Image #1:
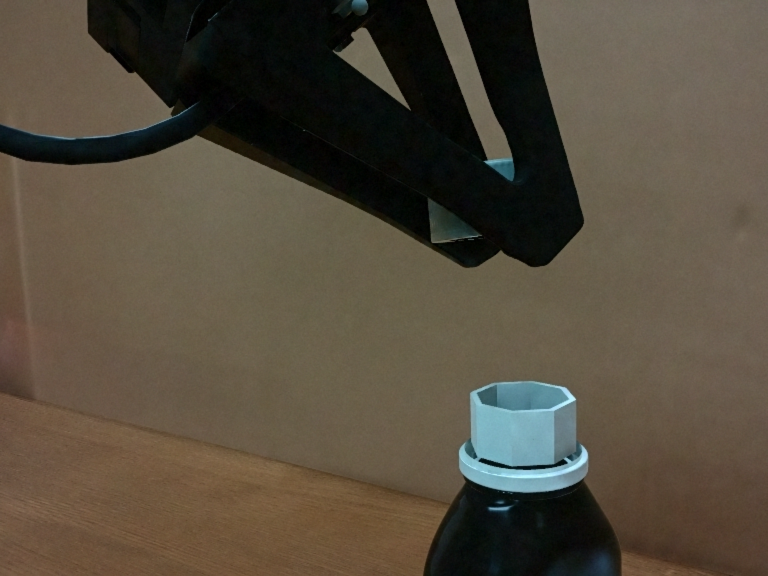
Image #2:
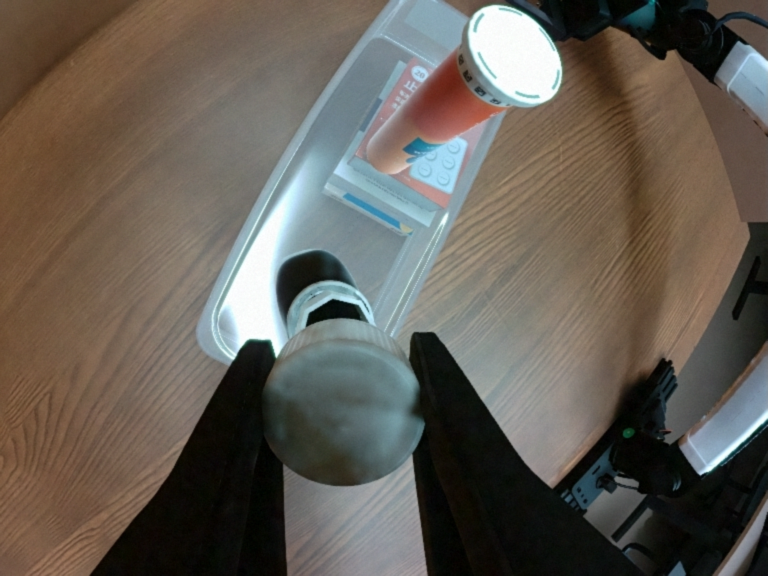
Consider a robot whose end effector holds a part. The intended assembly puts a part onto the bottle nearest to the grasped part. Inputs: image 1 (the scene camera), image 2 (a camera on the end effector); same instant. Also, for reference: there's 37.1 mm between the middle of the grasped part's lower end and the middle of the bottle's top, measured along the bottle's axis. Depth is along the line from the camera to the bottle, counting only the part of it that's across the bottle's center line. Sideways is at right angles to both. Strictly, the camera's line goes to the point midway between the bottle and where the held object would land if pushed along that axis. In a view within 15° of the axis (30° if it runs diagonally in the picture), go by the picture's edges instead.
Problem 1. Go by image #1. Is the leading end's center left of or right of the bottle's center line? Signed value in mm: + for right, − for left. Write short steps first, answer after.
Leading end at [496, 235], bottle at [522, 396]
Gap along the axis ≈ 37.1 mm
Pushed straight on, it lands at [498, 391]
Its miss has a component of 23.1 px left
Scale that way ≈ 4.33 px/mm
Offset = 23.1 / 4.33 = 5.3 mm
Answer: -5.3
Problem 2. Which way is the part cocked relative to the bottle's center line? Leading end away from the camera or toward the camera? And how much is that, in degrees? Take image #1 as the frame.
8° toward
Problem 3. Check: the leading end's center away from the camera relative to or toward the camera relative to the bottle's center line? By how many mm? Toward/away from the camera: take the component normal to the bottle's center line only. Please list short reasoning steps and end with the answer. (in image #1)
Image #1: leading end at [496, 235], bottle at [522, 396]
Image #2: leading end at [342, 388], bottle at [337, 333]
Let g be the gap along the axis, d the offset away from image #1's camera, and s the offset to the right in image #1
s ≈ -5.3 mm
In image #1 it looks 36.3 mm out along the axis: 0.95 g + 0.3 d = 36.3
In image #2 it looks 9.6 mm out along the axis: 0.26 g - 0.85 d - 0.47 s = 9.6
Solving: g = 37.3 mm, d = 3.0 mm
Answer: 3.0 mm away
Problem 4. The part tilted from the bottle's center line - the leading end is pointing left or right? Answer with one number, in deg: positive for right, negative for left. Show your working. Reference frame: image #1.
Leading end at [496, 235]
10 mm back along its center line: [491, 191]
If it were straight, that would be at [495, 191]
The difference has a component of 4.4 px left
At about 4.45 px/mm, that's 4.4 / 4.45 = 1.0 mm
Its back end leans asin(1.0 / 10) = 6° that way, so its leading end points right
Answer: 6
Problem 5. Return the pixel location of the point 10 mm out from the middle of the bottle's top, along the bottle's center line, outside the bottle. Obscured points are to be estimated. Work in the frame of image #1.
[521, 354]
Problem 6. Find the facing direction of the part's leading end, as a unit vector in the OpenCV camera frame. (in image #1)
[0.12, 0.99, 0.02]
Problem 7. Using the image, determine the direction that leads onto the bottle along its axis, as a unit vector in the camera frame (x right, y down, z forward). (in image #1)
[0.04, 0.98, 0.18]
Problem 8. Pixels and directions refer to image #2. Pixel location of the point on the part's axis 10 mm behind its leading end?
[342, 408]
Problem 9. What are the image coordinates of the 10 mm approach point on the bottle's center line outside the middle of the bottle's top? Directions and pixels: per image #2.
[343, 341]
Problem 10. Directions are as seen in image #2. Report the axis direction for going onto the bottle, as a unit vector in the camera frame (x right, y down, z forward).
[-0.28, -0.09, 0.96]
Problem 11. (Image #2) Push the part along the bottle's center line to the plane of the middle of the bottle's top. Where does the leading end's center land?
[321, 345]
